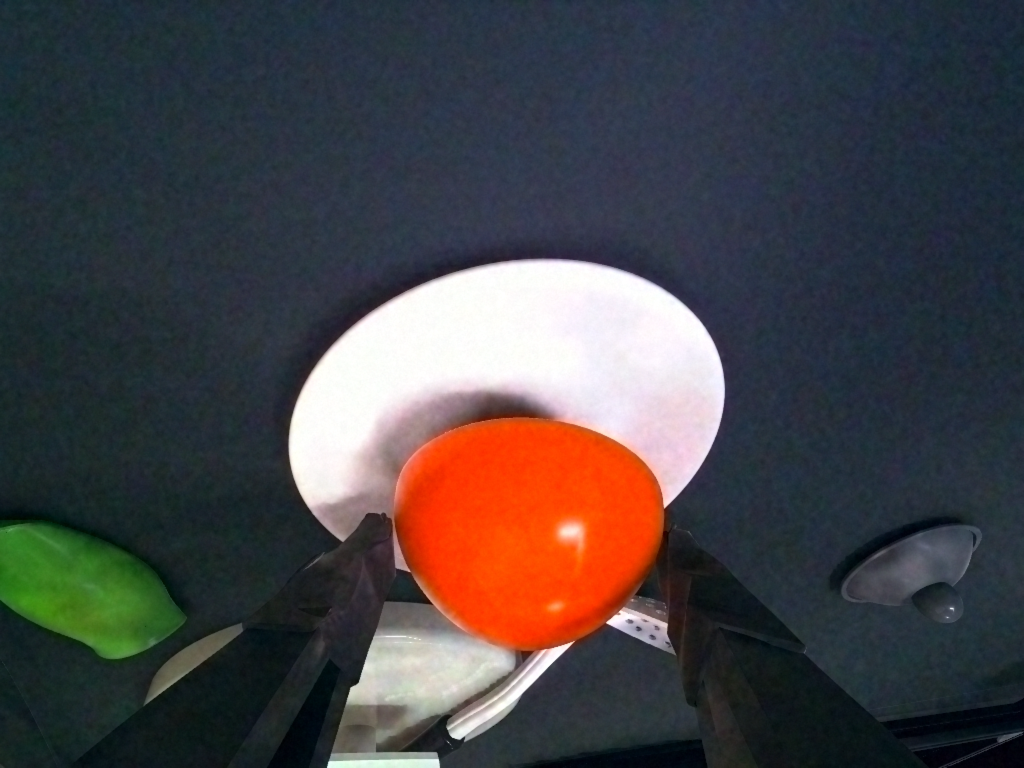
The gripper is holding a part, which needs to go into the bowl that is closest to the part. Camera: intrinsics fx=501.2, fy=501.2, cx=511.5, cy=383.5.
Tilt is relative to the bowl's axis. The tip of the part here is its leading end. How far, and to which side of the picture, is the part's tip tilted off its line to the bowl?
14° to the right

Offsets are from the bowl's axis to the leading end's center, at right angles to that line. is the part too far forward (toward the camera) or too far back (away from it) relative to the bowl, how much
too far back, 3.9 mm

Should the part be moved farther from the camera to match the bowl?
No
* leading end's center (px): (527, 509)
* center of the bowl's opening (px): (520, 459)
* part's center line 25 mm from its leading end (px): (522, 623)
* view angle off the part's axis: 55°
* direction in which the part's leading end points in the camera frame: [0.06, -0.65, 0.75]
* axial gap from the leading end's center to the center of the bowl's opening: 11.1 mm
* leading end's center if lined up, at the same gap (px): (529, 497)
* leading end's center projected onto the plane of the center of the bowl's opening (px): (518, 470)
